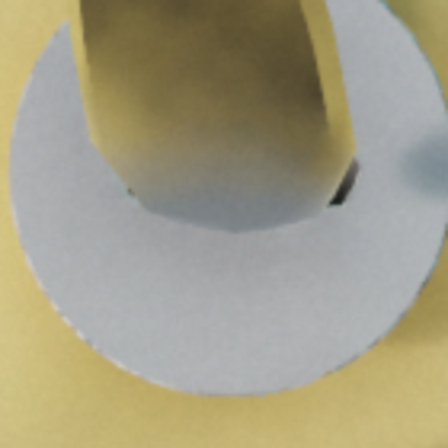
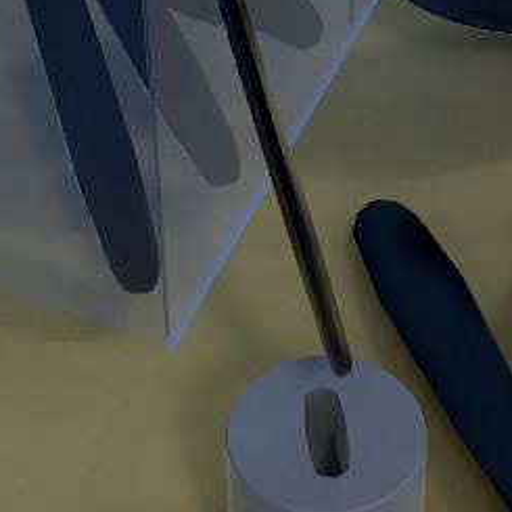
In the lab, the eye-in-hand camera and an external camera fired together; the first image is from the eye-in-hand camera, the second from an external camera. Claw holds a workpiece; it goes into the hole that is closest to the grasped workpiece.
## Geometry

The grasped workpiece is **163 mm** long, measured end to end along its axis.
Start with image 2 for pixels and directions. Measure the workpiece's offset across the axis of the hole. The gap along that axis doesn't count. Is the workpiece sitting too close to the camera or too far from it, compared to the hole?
Too far

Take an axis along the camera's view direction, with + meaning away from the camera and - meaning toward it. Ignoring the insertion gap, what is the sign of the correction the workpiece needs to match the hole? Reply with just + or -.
-

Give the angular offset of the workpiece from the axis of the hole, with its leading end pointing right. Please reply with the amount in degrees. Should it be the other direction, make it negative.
11

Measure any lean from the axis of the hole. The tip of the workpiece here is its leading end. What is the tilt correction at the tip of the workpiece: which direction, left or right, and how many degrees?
Left, 11°

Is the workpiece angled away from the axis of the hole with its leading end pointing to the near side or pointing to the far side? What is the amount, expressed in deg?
Far side, 1°
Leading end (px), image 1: (232, 208)
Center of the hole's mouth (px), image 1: (232, 168)
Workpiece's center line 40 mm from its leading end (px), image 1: (227, 66)
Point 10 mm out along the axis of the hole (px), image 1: (228, 170)
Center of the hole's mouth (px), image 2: (326, 431)
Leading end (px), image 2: (341, 363)
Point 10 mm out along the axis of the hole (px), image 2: (326, 385)
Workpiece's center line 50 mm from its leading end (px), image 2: (265, 109)
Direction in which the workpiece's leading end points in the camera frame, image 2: [0.20, 0.60, 0.77]
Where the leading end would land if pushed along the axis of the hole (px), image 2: (341, 427)
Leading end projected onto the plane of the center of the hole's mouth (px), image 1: (238, 203)
